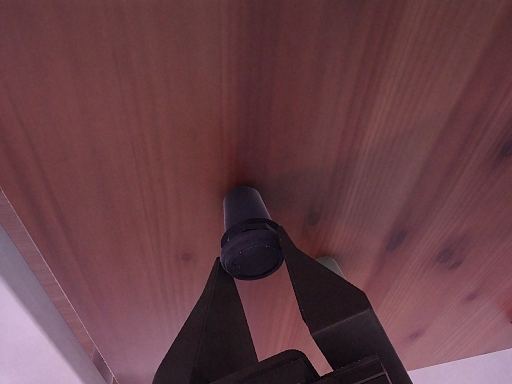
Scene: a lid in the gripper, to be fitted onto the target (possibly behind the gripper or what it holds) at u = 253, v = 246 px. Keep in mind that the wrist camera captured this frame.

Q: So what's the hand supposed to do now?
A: Move the lid 2 mm to the far side. Then push it straight on.
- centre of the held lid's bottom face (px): (253, 252)
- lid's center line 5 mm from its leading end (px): (255, 259)
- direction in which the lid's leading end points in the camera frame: [-0.20, -0.63, 0.75]
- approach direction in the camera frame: [-0.20, -0.64, 0.74]
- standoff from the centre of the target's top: 6 mm
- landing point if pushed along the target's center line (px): (251, 244)
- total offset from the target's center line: 2 mm
